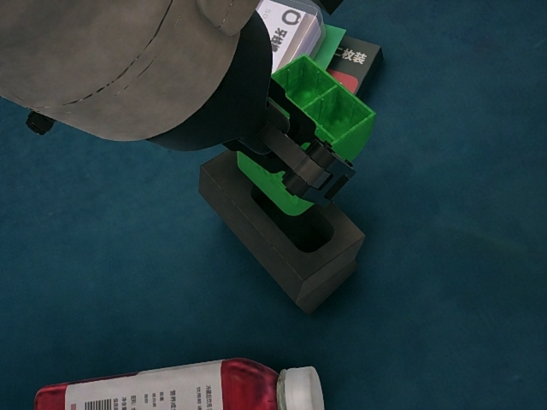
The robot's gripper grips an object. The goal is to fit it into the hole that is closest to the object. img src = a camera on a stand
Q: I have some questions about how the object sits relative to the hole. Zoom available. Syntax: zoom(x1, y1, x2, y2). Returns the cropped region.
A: zoom(190, 70, 440, 320)
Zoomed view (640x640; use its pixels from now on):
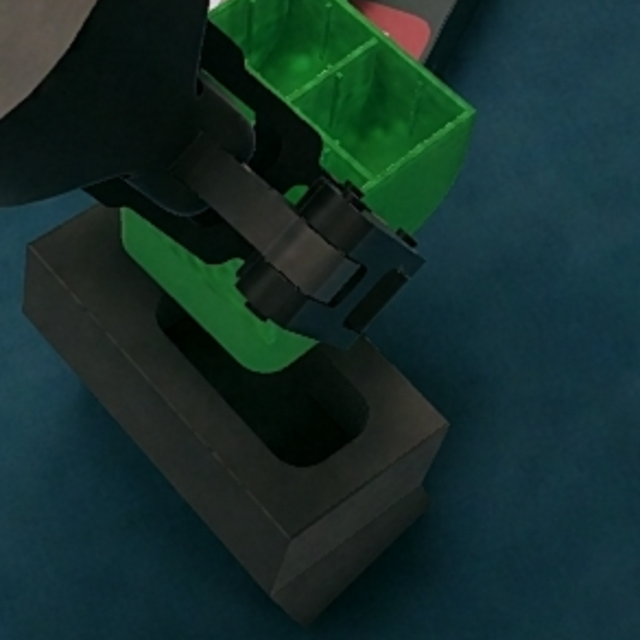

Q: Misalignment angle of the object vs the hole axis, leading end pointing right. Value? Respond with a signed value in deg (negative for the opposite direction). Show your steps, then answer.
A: Leading end at (224, 278)
10 mm back along its center line: (226, 256)
If it were straight, that would be at (229, 256)
The difference has a component of 3.6 px left
At about 4.01 px/mm, that's 3.6 / 4.01 = 0.9 mm
Its tail end leans asin(0.9 / 10) = 5° that way, so its leading end points right
Final answer: 5

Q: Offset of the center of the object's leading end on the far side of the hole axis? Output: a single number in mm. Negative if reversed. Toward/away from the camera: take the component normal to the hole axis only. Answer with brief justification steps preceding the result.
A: Leading end at (224, 278), hole at (261, 362)
Gap along the axis ≈ 2.5 mm
Pushed straight in, it lands at (223, 283)
Its miss has a component of 66.5 px away from the camera
Scale that way ≈ 3.32 px/mm
Offset = 66.5 / 3.32 = 20.0 mm
Final answer: 20.0

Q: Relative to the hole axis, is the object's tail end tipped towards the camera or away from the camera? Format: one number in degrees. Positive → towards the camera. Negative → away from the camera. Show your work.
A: Leading end at (224, 278)
10 mm back along its center line: (226, 256)
If it were straight, that would be at (229, 256)
The difference has a component of 1.0 px towards the camera
At about 3.28 px/mm, that's 1.0 / 3.28 = 0.3 mm
Its tail end leans asin(0.3 / 10) = 2° that way, so its leading end points away from the camera
Final answer: 2

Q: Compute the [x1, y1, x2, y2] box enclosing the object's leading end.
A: [108, 178, 344, 386]

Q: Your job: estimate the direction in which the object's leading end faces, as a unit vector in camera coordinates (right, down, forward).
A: [-0.03, 0.51, 0.86]

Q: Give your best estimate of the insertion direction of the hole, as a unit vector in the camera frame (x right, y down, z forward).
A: [-0.12, 0.52, 0.85]

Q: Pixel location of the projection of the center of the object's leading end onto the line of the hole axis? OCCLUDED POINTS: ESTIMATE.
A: (262, 357)
